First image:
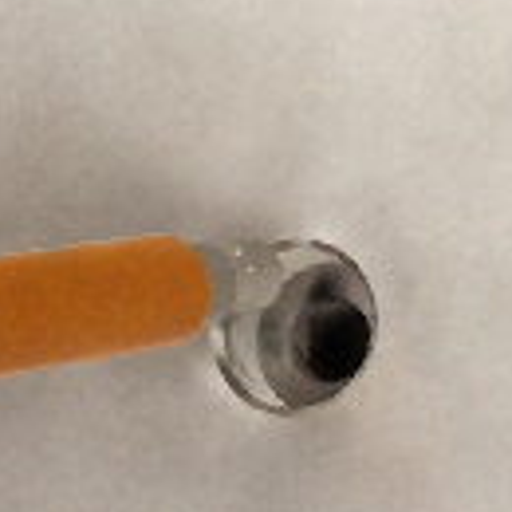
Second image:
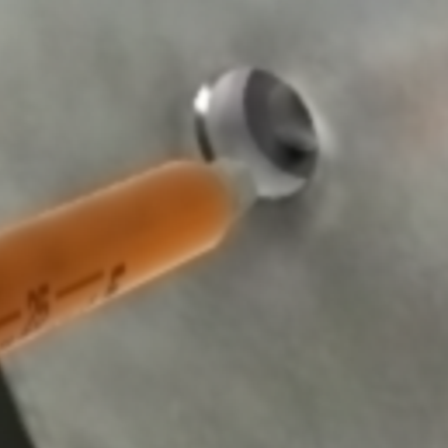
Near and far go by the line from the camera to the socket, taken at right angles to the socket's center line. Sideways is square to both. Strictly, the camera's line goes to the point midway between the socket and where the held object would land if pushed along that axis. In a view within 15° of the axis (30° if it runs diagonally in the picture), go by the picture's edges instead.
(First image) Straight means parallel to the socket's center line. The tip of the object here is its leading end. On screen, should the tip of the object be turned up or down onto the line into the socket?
down
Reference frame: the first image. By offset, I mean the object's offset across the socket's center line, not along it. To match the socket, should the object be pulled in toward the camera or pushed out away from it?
Pulled in
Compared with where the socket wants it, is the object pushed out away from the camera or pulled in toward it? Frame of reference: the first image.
Pushed out
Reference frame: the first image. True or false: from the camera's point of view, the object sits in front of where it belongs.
False
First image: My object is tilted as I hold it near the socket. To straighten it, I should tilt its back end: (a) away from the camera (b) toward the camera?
b
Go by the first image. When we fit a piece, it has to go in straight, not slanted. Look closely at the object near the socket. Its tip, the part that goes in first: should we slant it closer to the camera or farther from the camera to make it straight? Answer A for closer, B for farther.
B
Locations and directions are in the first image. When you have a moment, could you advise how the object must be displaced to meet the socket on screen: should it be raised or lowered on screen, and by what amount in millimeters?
Lowered, 2.9 mm
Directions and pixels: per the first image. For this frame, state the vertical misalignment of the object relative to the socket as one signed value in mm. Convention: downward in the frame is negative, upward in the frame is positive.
+2.9 mm
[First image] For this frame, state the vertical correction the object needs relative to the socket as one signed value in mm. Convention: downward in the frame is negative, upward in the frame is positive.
-2.9 mm
